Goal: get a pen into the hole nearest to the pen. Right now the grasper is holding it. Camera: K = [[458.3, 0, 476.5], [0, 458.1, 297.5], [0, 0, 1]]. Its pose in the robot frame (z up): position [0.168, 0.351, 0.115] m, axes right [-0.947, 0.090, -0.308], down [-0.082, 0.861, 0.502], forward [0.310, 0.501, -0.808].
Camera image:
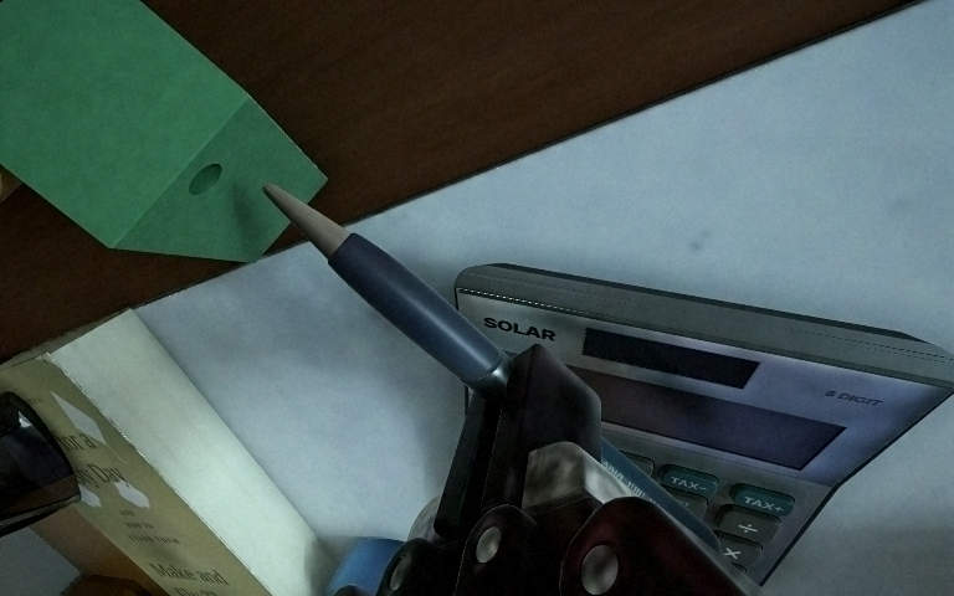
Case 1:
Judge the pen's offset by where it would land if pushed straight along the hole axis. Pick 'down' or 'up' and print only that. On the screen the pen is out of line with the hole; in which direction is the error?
up

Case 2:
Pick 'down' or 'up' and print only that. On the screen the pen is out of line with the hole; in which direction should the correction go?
down

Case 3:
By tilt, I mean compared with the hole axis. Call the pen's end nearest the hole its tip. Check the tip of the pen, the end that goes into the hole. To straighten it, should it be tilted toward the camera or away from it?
Away from it

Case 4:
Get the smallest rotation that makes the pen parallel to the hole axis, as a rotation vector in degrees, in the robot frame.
[5, 6, 7]

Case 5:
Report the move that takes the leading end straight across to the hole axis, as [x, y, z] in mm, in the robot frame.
[4.0, 4.3, 2.3]

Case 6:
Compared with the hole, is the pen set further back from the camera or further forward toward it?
Further forward

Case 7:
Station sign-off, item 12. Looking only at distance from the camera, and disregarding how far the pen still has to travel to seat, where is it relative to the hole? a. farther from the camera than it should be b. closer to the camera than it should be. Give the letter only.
b

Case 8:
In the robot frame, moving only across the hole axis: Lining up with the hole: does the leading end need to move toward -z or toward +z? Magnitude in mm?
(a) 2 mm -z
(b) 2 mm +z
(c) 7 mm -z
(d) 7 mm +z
b

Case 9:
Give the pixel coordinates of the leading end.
(264, 184)

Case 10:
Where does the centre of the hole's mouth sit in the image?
(205, 179)

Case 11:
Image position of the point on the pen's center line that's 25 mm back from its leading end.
(373, 276)

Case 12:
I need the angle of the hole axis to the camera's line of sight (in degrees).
65 degrees

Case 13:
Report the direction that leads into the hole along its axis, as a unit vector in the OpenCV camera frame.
[-0.76, -0.65, -0.11]

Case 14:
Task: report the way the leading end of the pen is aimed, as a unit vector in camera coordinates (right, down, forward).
[-0.71, -0.64, -0.29]

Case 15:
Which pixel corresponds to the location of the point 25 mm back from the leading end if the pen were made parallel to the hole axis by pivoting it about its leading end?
(374, 276)

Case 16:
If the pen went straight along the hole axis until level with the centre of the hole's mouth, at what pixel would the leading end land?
(223, 151)
